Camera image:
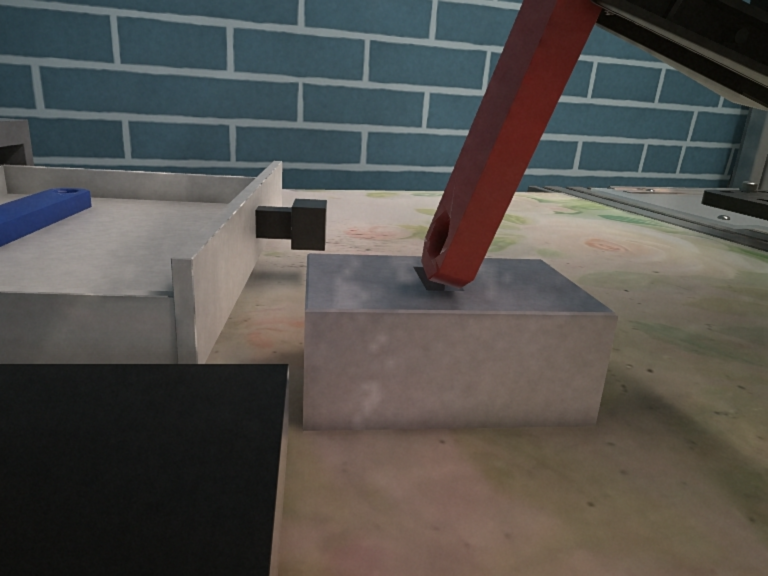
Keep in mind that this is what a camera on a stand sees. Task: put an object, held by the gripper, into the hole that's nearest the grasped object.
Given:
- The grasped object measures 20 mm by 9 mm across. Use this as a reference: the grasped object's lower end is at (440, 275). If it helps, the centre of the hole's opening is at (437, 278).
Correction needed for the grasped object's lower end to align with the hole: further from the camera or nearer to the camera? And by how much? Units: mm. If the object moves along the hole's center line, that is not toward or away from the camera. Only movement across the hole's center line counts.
Further, 8.5 mm
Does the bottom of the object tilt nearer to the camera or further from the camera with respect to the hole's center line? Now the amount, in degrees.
Further, 4.7 degrees
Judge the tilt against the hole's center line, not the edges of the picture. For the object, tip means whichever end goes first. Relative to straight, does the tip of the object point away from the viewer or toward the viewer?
away
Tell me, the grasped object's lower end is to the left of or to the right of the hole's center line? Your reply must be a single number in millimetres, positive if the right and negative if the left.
0.7
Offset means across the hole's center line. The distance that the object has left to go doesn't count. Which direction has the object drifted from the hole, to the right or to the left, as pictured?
It has drifted to the right.
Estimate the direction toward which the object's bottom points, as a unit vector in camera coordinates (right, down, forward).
[-0.34, 0.85, 0.41]
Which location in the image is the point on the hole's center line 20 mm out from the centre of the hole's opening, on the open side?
(444, 204)
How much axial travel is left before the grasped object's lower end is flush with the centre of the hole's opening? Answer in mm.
3.4 mm
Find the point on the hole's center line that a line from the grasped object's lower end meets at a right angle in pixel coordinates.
(438, 266)
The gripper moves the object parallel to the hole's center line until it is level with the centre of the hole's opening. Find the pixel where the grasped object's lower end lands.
(439, 288)
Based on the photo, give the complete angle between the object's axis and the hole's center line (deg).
17.7 degrees
